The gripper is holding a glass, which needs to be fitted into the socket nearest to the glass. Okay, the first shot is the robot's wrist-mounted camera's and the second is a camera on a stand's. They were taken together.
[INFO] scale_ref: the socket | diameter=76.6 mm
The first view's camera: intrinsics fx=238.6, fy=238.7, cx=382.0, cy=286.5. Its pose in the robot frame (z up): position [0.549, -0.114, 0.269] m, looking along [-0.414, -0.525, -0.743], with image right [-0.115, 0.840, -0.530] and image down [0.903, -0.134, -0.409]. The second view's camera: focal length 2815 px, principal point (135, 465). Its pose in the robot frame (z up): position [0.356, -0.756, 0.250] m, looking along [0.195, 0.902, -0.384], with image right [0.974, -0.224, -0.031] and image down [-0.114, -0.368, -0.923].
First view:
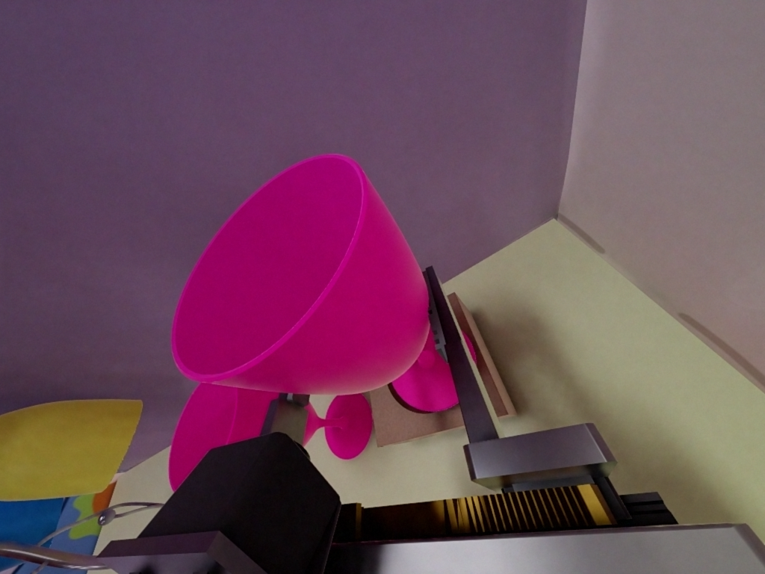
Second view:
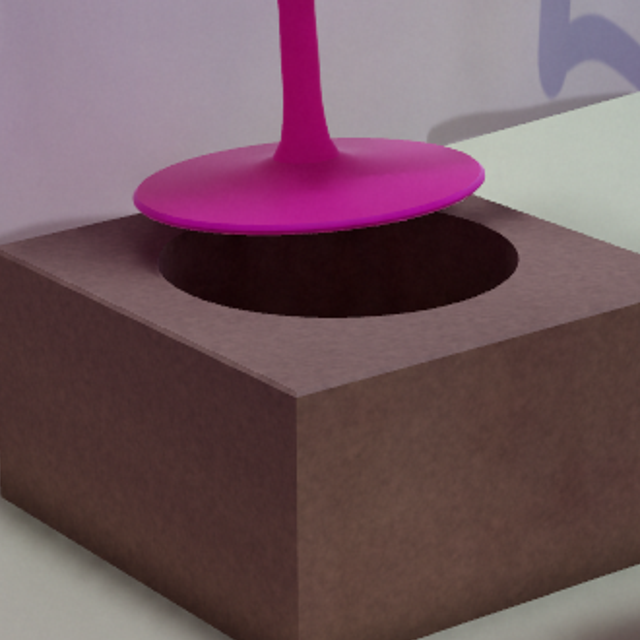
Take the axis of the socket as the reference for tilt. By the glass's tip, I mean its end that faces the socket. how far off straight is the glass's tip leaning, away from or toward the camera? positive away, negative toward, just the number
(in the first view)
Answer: +3°
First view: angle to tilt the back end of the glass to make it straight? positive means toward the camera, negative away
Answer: -3°
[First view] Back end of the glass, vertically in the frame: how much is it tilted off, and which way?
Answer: 3°, up
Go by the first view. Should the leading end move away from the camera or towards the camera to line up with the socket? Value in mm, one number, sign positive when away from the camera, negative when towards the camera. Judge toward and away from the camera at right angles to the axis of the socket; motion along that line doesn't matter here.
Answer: 11.1
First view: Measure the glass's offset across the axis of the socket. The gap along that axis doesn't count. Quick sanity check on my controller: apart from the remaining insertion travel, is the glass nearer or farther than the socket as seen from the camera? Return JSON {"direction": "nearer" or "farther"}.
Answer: {"direction": "nearer"}
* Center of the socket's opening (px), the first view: (420, 366)
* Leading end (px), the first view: (429, 361)
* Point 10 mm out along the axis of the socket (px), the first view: (416, 364)
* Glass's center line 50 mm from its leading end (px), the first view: (405, 345)
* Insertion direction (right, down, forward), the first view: [0.53, 0.41, 0.74]
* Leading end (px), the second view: (308, 188)
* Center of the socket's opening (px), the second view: (337, 257)
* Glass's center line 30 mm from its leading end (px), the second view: (299, 50)
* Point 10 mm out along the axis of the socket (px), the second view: (337, 212)
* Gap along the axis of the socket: 11.8 mm
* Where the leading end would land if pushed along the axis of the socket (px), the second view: (308, 240)
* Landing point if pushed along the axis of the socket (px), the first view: (434, 363)
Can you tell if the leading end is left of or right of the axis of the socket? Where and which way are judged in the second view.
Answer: Left
